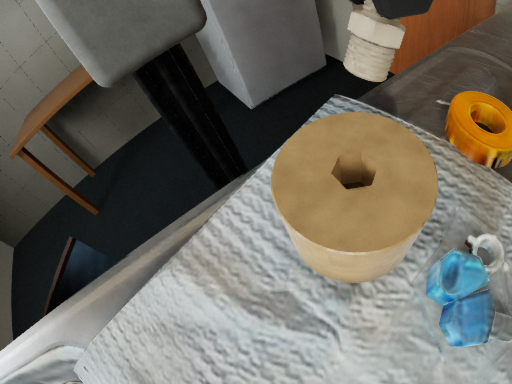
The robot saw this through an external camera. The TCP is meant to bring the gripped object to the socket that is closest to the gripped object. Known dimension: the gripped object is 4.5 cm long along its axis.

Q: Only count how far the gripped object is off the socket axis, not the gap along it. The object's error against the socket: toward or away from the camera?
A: Away
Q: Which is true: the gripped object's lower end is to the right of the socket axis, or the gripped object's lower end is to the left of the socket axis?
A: right
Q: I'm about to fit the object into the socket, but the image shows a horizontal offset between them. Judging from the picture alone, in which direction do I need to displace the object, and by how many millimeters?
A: Left, 3.5 mm.
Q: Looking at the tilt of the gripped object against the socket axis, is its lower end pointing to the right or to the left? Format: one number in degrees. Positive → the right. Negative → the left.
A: -18.7
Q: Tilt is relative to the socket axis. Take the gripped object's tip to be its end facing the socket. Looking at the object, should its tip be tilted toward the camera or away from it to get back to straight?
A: away
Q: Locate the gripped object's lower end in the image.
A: (364, 71)
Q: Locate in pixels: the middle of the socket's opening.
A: (354, 169)
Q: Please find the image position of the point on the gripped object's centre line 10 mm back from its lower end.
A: (374, 40)
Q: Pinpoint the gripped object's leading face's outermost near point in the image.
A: (367, 81)
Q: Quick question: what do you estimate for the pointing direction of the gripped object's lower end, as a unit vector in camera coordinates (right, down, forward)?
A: [-0.07, 0.63, 0.78]
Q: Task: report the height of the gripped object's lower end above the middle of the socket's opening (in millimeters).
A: 33.9
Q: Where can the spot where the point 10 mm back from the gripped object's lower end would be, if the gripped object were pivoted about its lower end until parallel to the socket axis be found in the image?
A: (362, 41)
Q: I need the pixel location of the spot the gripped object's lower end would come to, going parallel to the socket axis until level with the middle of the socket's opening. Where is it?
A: (364, 147)
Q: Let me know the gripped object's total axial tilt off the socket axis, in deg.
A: 21.9
